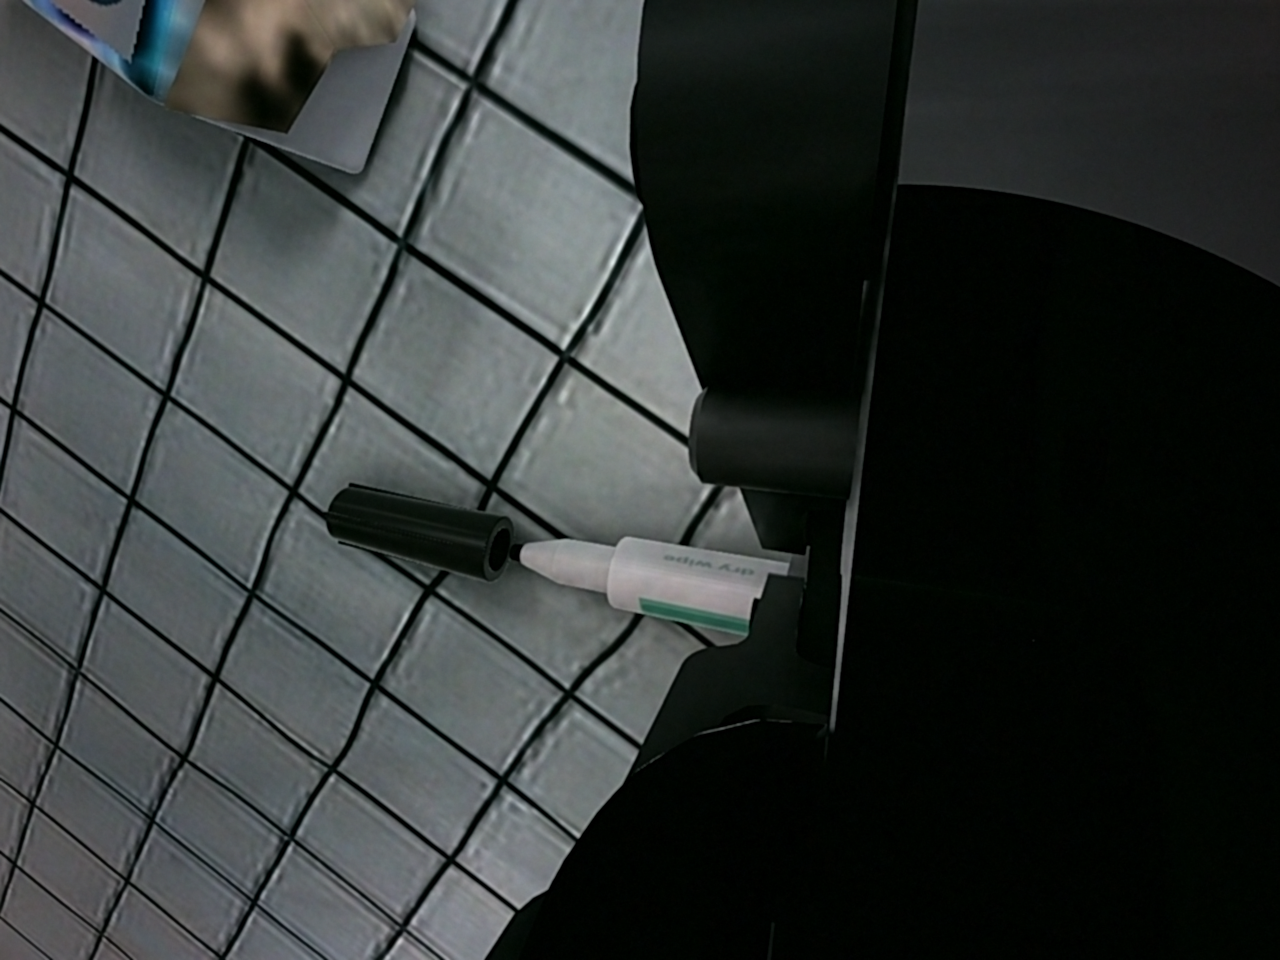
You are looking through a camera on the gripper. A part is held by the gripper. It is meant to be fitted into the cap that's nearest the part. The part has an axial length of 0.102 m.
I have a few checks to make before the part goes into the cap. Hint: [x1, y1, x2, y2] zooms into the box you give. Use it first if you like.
[440, 440, 640, 640]
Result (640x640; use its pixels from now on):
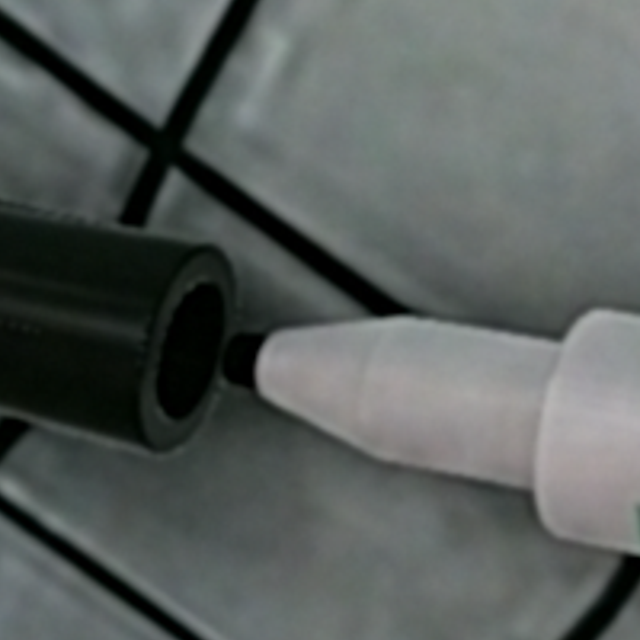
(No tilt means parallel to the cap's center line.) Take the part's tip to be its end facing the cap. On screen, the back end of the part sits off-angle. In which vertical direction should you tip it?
Down
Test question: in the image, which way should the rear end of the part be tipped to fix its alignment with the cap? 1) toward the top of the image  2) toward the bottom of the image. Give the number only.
2
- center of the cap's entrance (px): x=191, y=350
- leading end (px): x=236, y=357
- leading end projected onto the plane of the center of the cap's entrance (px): x=191, y=346
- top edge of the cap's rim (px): x=210, y=282
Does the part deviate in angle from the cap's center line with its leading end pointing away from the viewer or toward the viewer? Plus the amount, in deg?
away, 10.1°
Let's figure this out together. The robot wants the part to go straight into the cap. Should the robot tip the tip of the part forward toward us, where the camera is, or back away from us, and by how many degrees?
Forward toward us, 10.1 degrees.
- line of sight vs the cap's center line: 67.2°
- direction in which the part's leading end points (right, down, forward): [-0.93, -0.12, 0.36]
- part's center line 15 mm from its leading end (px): x=419, y=392
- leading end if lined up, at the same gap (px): x=236, y=360
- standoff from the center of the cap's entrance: 3.6 mm
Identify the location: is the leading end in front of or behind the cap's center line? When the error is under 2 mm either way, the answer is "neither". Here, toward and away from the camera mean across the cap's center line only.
neither
